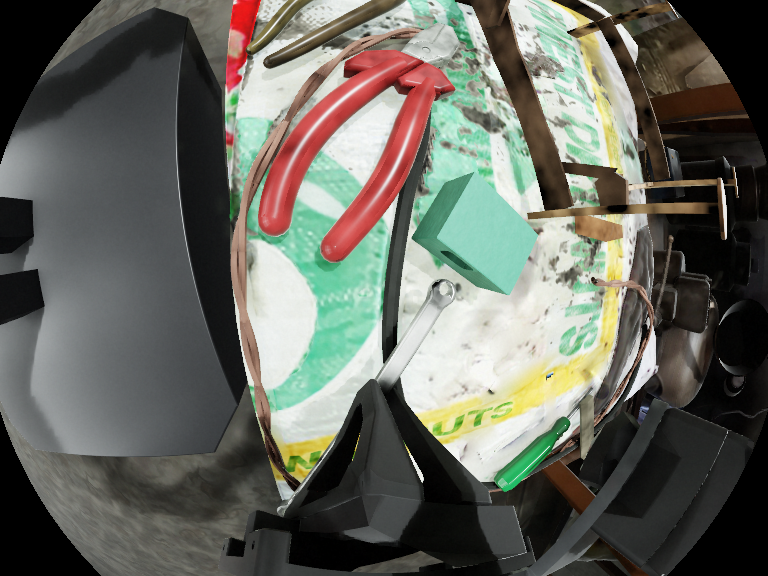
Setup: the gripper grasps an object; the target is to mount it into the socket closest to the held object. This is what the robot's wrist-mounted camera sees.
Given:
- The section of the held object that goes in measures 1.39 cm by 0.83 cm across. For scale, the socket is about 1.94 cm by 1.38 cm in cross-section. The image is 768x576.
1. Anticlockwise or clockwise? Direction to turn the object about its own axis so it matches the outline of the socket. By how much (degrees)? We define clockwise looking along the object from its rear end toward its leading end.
Clockwise, 15°
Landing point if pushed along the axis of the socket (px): (461, 259)
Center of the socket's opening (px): (456, 260)

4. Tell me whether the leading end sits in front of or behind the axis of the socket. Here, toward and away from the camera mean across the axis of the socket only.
In front

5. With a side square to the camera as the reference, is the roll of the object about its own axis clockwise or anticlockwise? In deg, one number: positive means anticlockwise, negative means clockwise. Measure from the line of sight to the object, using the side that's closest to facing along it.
-15
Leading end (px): (448, 280)

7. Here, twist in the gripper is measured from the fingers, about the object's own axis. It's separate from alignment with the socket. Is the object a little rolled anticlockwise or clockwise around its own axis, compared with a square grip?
Anticlockwise
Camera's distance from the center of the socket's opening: 15.3 cm

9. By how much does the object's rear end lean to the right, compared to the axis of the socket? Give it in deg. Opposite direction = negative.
-1
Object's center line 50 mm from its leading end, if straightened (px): (398, 364)
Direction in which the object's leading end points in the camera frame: [0.53, -0.85, -0.02]
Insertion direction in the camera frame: [0.52, -0.86, 0.02]

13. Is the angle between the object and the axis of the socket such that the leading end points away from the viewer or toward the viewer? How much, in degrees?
Toward, 2°
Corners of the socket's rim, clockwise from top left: (437, 250), (450, 251), (475, 271), (462, 268)
